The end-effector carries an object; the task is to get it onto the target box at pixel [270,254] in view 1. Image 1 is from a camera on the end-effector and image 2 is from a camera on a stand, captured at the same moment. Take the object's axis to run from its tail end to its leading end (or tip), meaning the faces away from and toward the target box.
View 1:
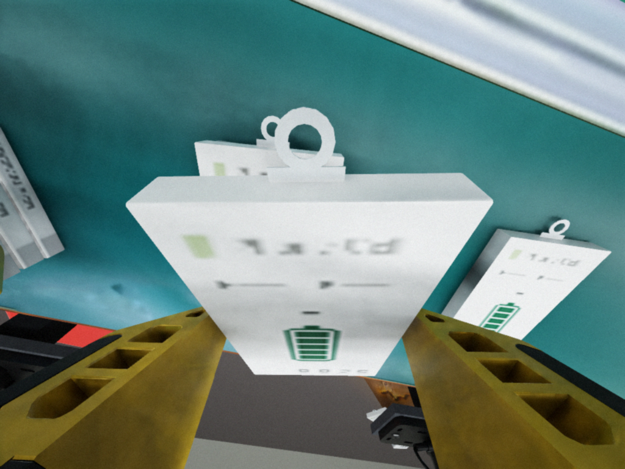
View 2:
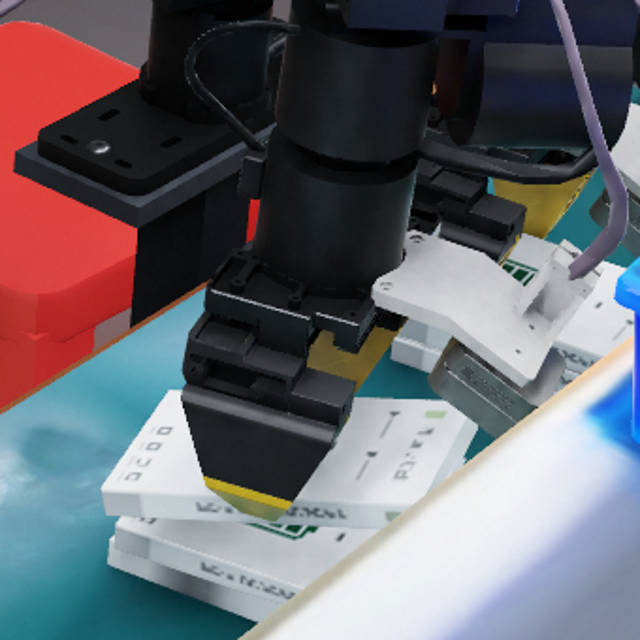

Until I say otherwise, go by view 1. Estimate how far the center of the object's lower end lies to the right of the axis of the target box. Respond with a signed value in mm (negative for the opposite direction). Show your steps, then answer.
Leading end at [312, 304], target box at [270, 254]
Gap along the axis ≈ 44.7 mm
Pushed straight on, it lands at [313, 251]
Its miss has a component of 41.7 px to the right
Scale that way ≈ 1.5 px/mm
Offset = 41.7 / 1.5 = 27.8 mm
=> 27.8
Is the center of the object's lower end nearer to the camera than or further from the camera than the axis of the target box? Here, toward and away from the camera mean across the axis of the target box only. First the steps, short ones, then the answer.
View 1: leading end at [312, 304], target box at [270, 254]
View 2: leading end at [293, 472], target box at [300, 523]
Let g be the gap along the axis, d the offset away from view 1's camera, and s the offset to the right in view 1
s ≈ 27.8 mm
In view 1 it looks 16.2 mm out along the axis: 0.6 g + 0.79 d - 0.13 s = 16.2
In view 2 it looks -5.0 mm across the axis (right is positive): -0.89 d - 0.45 s = -5.0
Solving: g = 44.1 mm, d = -8.4 mm
=> Nearer
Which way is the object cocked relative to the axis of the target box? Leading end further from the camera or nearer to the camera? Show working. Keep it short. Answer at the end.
Leading end at [312, 304]
10 mm back along its center line: [312, 326]
If it were straight, that would be at [312, 323]
The difference has a component of 3.6 px further from the camera
At about 1.57 px/mm, that's 3.6 / 1.57 = 2.3 mm
Its tail end leans asin(2.3 / 10) = 13° that way, so its leading end points nearer to the camera
=> Nearer
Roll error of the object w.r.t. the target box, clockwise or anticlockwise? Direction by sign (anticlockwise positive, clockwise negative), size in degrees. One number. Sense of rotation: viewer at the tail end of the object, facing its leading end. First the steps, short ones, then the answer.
Across its leading end, its midline runs from [230, 304] to [396, 305]
Matched to the target box, that would run from [228, 299] to [393, 309]
So it's rolled about 6° anticlockwise
=> 6
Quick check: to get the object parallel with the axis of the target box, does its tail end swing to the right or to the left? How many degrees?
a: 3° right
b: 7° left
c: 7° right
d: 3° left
d
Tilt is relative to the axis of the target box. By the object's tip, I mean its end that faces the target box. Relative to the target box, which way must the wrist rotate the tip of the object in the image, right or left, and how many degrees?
Right, 3 degrees
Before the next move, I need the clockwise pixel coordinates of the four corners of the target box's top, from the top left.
[192, 141], [345, 156], [318, 324], [223, 317]
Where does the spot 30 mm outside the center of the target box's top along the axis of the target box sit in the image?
[259, 286]
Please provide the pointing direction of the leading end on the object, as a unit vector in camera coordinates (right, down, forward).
[0.02, -0.68, 0.74]
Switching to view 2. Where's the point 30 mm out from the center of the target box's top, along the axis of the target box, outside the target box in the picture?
[307, 463]
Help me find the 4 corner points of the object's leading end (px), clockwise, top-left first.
[173, 417], [478, 429], [424, 532], [105, 516]
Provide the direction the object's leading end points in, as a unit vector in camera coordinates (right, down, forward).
[0.11, 0.90, 0.43]
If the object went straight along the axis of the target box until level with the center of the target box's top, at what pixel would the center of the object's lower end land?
[283, 563]
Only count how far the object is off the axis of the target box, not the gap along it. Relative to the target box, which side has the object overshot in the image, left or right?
Left
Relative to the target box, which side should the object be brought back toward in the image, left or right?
Right
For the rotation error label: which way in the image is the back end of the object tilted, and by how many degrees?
Left, 13°
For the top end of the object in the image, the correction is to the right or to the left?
right
